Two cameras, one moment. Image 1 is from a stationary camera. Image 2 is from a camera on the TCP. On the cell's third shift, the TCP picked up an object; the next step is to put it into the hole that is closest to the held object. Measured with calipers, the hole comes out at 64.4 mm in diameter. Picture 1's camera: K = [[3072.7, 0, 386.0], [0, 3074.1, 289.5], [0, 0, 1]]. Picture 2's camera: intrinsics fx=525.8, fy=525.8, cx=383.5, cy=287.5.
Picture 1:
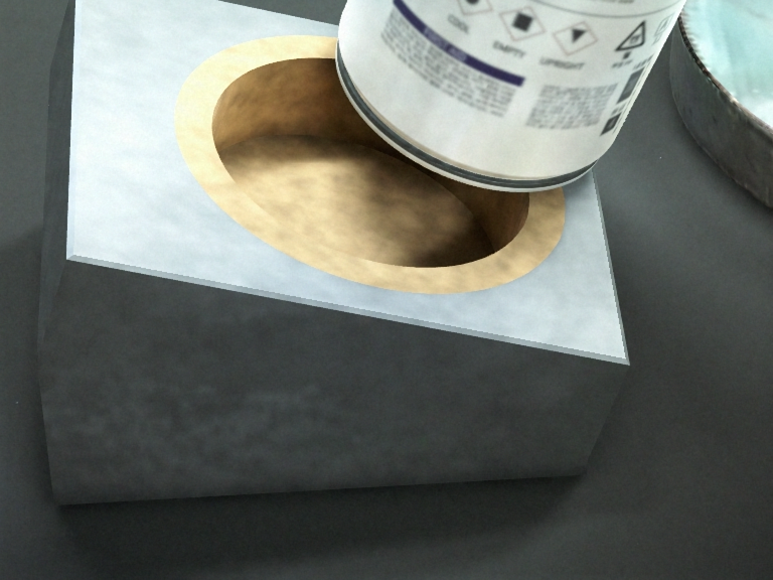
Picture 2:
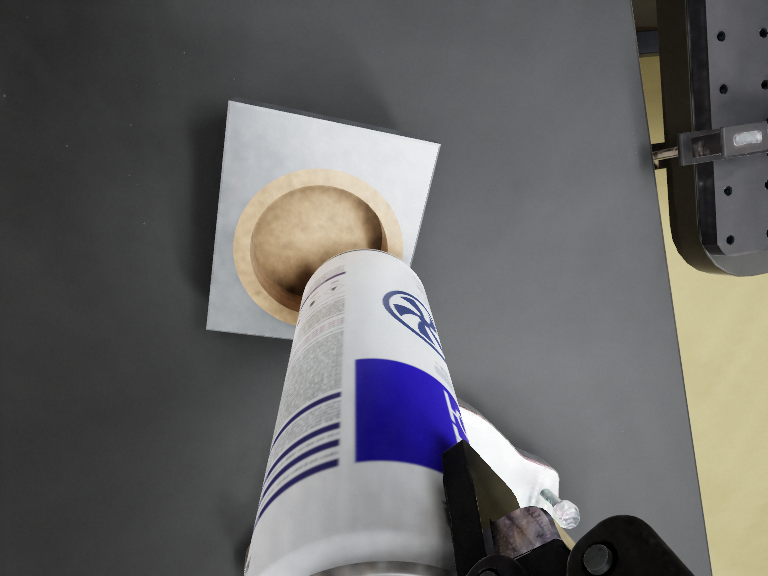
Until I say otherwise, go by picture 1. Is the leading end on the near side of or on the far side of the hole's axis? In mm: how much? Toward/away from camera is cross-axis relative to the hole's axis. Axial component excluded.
Far side, 30 mm
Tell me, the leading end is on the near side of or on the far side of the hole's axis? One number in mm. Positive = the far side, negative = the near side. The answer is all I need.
30
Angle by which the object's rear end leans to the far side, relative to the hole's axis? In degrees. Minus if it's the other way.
-4
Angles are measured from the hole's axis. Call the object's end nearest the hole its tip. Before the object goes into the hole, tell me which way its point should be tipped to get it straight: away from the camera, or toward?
Toward
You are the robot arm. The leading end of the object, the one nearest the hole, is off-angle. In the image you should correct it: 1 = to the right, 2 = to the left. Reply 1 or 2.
1
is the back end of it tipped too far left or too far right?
right
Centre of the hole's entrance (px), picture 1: (372, 159)
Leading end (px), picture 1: (471, 91)
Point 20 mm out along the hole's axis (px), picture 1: (401, 77)
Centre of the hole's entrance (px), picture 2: (320, 253)
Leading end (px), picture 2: (364, 304)
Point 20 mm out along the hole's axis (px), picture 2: (321, 268)
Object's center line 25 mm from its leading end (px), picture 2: (365, 328)
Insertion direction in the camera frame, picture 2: [-0.14, -0.39, 0.91]
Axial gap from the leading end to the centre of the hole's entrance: 3 mm
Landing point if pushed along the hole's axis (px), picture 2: (363, 301)
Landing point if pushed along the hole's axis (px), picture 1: (466, 103)
